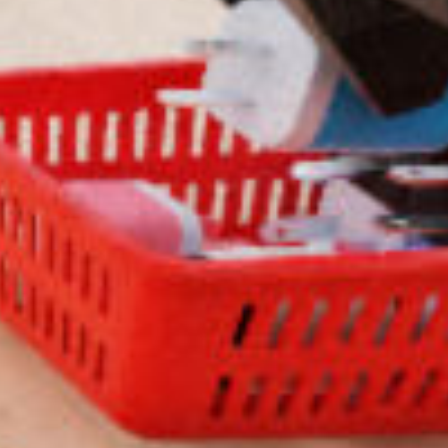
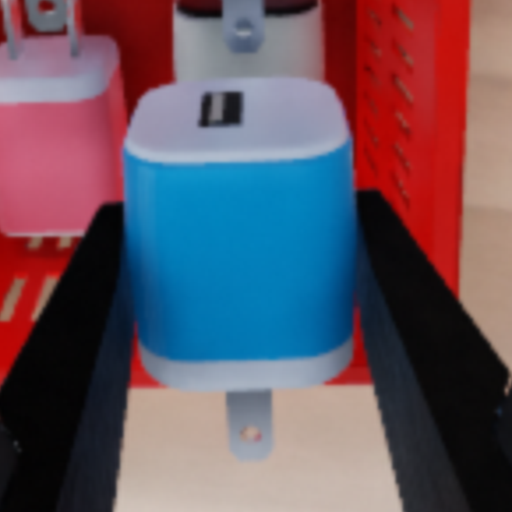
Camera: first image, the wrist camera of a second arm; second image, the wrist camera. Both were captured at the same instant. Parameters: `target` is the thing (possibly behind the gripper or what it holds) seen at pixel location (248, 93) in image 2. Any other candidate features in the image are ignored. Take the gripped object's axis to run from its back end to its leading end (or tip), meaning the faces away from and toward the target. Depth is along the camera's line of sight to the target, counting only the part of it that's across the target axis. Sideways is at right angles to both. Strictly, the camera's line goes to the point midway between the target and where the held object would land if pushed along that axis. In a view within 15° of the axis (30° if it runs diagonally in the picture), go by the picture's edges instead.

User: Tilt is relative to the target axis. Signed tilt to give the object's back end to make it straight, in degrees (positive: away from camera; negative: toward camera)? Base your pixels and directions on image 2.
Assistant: +3°

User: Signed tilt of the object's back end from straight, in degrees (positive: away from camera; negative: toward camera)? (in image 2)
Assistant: -3°

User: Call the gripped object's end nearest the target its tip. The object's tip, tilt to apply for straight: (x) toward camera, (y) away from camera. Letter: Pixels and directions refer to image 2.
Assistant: x
